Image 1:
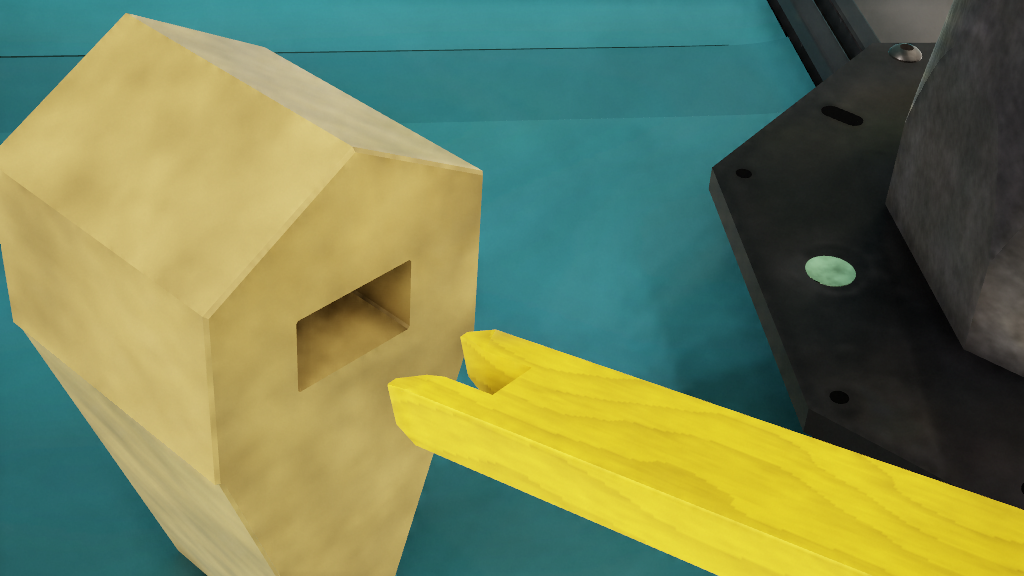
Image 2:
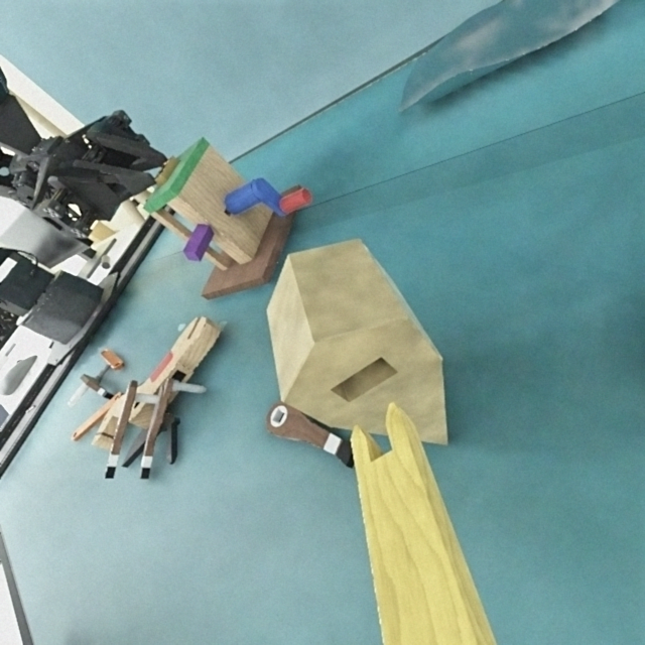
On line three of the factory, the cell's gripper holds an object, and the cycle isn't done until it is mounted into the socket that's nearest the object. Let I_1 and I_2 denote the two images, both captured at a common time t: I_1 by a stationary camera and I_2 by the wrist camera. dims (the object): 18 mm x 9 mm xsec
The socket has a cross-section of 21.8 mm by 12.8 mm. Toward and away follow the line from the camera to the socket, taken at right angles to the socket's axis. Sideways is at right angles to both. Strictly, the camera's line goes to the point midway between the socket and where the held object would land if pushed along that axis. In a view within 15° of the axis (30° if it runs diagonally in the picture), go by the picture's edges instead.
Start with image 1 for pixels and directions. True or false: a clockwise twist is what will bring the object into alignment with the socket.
True
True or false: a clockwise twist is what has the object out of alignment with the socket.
False
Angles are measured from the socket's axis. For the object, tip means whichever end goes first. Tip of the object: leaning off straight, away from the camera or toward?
Away
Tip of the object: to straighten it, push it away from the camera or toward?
Toward
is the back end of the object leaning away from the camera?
no
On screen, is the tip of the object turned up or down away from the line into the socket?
down
